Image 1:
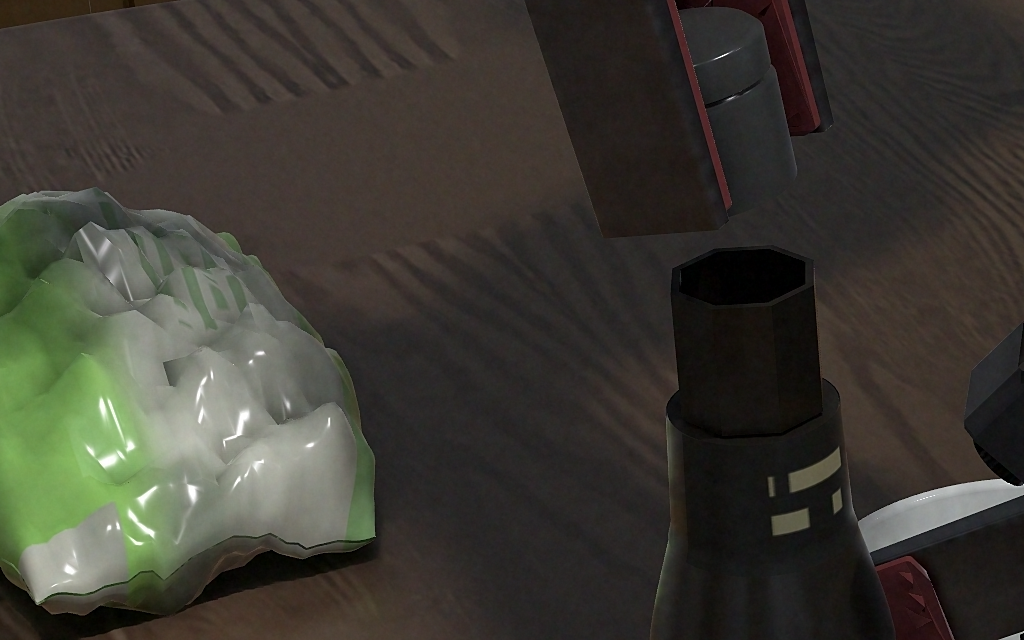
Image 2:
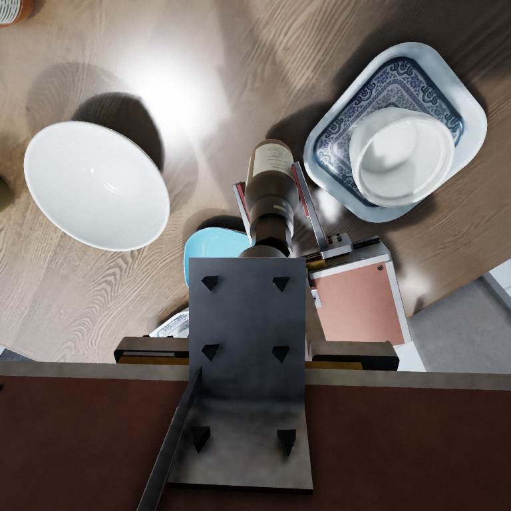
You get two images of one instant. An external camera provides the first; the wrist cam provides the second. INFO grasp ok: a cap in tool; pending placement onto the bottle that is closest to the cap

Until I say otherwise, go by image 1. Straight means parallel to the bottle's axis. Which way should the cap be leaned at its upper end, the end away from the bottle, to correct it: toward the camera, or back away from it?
Toward the camera
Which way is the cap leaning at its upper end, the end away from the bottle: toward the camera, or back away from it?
Back away from it
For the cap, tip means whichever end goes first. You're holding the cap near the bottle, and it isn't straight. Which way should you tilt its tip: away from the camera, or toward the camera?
away
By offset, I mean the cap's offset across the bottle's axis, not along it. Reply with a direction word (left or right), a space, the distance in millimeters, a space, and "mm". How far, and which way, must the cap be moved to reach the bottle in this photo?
right 5 mm
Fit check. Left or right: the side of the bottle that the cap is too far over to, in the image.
Left
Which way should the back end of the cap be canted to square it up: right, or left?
It should be canted right.
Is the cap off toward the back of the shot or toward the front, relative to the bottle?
Toward the front
